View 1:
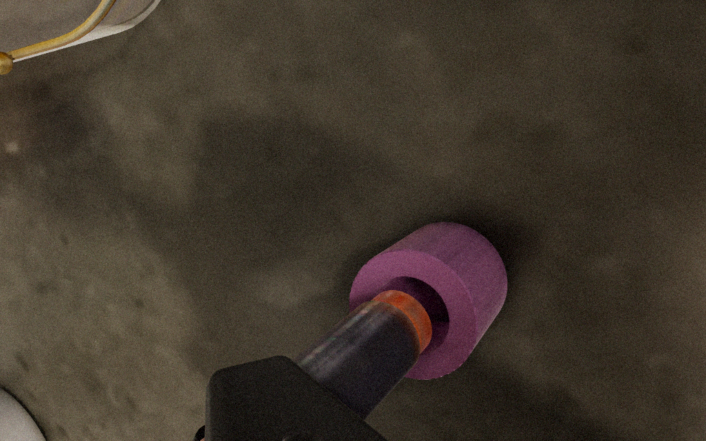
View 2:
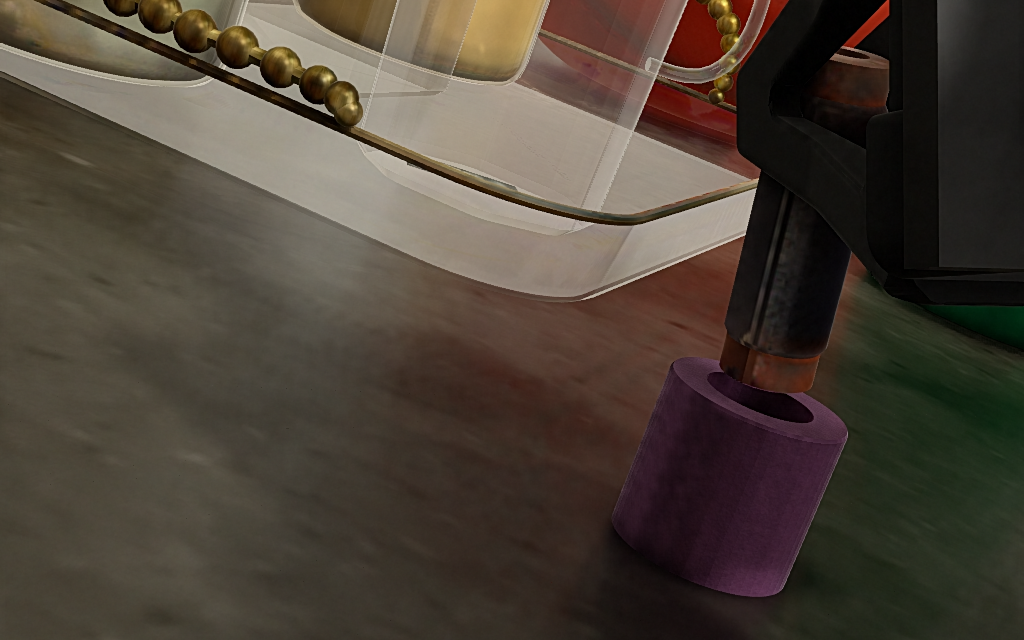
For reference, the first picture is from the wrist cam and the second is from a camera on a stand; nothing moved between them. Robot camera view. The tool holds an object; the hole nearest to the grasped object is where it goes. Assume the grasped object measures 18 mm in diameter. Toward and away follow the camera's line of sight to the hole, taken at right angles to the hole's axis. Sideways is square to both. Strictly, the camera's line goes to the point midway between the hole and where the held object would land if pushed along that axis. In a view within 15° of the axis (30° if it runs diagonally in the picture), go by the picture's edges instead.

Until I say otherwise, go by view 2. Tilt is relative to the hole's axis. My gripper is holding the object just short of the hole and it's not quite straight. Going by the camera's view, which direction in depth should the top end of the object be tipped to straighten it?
Away from the camera
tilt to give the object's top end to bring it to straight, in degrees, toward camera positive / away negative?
-5.0°
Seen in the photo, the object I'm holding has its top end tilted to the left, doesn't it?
Yes
